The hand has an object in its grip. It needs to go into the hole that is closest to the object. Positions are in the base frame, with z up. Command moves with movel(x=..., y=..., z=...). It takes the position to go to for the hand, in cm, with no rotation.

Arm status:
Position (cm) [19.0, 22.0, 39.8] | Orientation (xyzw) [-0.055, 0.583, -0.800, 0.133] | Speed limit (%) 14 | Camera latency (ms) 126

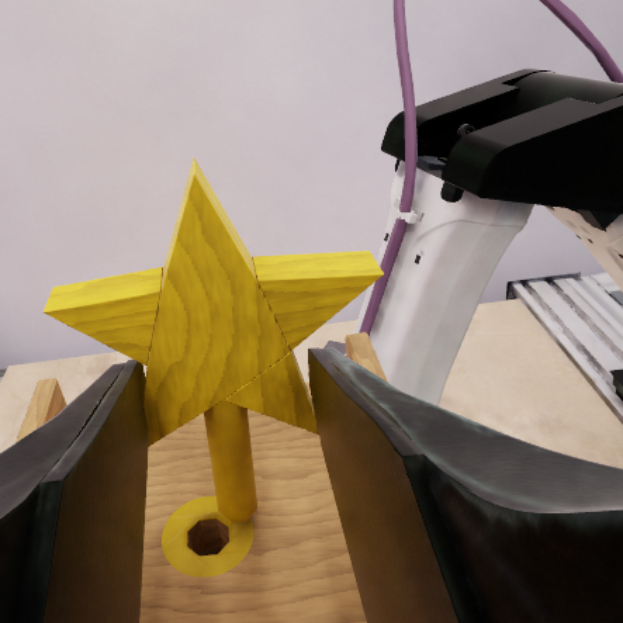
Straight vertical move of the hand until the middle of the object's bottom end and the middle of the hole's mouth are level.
movel(x=19.0, y=22.0, z=39.5)

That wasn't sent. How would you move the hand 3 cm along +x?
movel(x=22.0, y=22.0, z=39.8)
